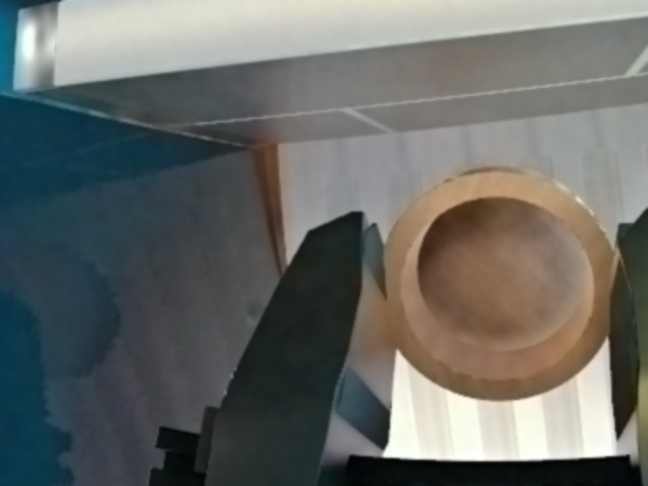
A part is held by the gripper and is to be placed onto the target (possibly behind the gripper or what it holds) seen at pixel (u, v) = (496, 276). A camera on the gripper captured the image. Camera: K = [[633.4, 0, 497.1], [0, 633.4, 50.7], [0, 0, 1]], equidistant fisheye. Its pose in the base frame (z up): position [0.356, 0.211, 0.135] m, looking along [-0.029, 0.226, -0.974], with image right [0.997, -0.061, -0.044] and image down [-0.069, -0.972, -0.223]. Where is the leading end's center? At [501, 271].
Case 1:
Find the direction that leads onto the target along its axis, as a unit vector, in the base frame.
[0.00, 0.00, -1.00]
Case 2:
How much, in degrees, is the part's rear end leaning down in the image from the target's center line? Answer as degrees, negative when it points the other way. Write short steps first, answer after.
Leading end at [501, 271]
10 mm back along its center line: [498, 284]
If it were straight, that would be at [498, 278]
The difference has a component of 5.6 px down in the image
At about 5.57 px/mm, that's 5.6 / 5.57 = 1.0 mm
Its rear end leans asin(1.0 / 10) = 6° that way, so its leading end points up in the image
So: +6
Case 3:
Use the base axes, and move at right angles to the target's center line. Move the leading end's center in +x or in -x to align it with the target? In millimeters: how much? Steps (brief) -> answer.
Move right ≈ -1.1 mm, along [1.00, -0.06, 0.00]
Move down in the image ≈ 1.5 mm, along [-0.06, -1.00, 0.00]
x: -1.1 × 1.0 + 1.5 × -0.06 = -1.2 mm
So: -x, 1.2 mm
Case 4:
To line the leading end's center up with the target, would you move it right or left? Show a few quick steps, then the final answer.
Leading end at [501, 271], target at [496, 276]
Gap along the axis ≈ 4.7 mm
Pushed straight on, it lands at [502, 268]
Its miss has a component of 5.3 px right
Scale that way ≈ 5.07 px/mm
Offset = 5.3 / 5.07 = 1.0 mm
So: Left
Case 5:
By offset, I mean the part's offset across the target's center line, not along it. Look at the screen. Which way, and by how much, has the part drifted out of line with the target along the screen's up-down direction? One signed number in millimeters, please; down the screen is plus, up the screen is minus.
-1.5 mm
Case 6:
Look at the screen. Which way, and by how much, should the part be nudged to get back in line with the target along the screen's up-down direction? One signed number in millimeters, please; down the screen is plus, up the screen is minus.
+1.5 mm
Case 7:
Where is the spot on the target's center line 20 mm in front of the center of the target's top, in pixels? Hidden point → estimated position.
[491, 291]
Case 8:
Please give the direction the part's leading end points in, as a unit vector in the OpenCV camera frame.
[0.05, 0.12, 0.99]
